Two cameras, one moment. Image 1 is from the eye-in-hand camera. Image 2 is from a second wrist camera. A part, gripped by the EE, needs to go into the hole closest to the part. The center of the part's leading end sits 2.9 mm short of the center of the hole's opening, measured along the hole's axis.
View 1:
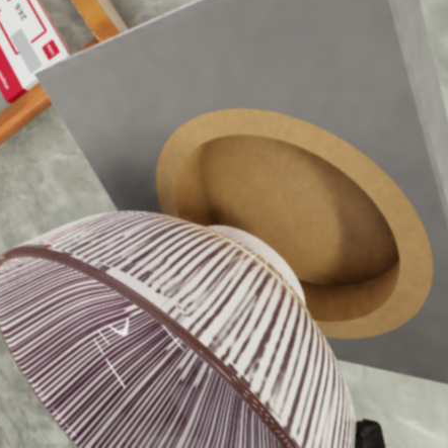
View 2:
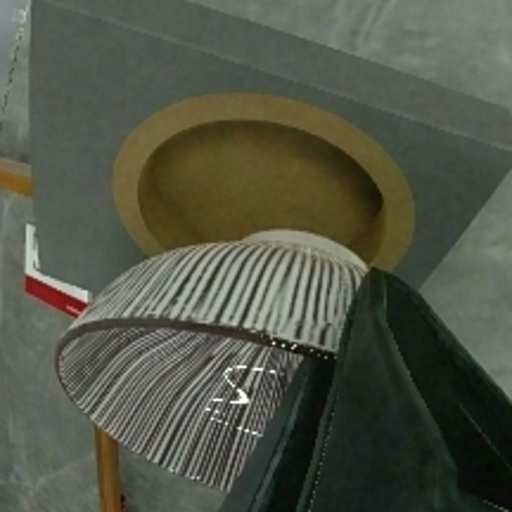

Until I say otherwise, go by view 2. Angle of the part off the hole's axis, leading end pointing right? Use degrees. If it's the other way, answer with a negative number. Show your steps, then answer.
Leading end at (299, 281)
50 mm back along its center line: (263, 417)
If it were straight, that would be at (282, 422)
The difference has a component of 19.3 px left
At about 3.73 px/mm, that's 19.3 / 3.73 = 5.2 mm
Its back end leans asin(5.2 / 50) = 6° that way, so its leading end points right
Final answer: +6
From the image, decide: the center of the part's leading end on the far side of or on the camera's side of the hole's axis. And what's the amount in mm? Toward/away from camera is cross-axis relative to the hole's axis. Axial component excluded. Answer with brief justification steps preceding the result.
View 2: leading end at (299, 281), hole at (259, 221)
View 1: leading end at (241, 281), hole at (272, 237)
Let g be the gap along the axis, d the offset away from view 2's camera, and s the offset to the right in view 2
s ≈ 15.3 mm
In view 2 it looks 16.6 mm out along the axis: 0.74 g + 0.67 d - 0.04 s = 16.6
In view 1 it looks -1.1 mm across the axis (right is positive): -0.59 d + 0.8 s = -1.1
Solving: g = 2.8 mm, d = 22.6 mm
Final answer: 22.6 mm to the far side
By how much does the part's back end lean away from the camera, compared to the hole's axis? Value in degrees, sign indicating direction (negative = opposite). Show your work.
If it were straight, the part would be seen about 54° from end-on
It's seen about 52° from end-on
Its back end leans 54 - 52 = 2° towards the camera, so its leading end points away from the camera
Final answer: -2
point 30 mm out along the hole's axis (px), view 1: (228, 309)
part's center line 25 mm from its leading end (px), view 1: (203, 332)
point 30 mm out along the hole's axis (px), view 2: (242, 303)
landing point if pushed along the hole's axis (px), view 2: (300, 274)
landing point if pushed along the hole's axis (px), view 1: (245, 275)
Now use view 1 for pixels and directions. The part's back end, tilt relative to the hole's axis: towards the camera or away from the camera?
towards
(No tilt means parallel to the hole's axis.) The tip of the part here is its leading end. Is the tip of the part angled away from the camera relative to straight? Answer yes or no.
yes
